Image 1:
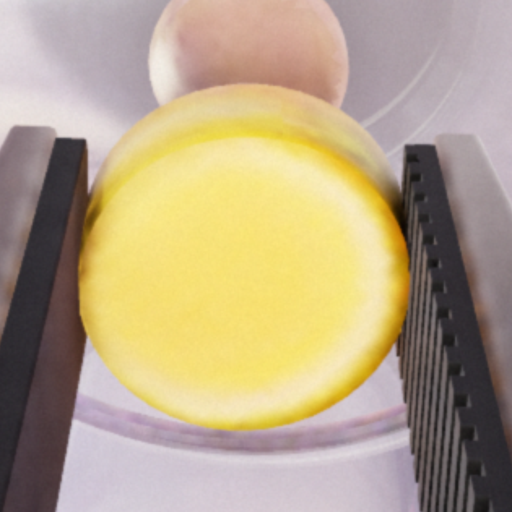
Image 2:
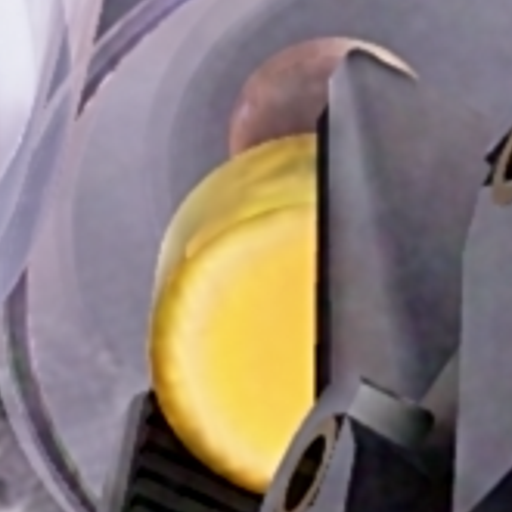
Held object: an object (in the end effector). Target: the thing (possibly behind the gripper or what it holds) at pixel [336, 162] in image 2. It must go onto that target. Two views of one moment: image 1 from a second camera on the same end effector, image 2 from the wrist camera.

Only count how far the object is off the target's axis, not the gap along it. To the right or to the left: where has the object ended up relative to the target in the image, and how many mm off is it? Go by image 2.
To the left, 2.9 mm
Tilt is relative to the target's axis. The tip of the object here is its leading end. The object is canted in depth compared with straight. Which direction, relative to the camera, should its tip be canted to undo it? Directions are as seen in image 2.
Away from the camera
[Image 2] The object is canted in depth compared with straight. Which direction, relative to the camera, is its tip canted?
Toward the camera
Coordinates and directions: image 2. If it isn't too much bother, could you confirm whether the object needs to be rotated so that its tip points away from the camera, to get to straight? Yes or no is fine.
Yes
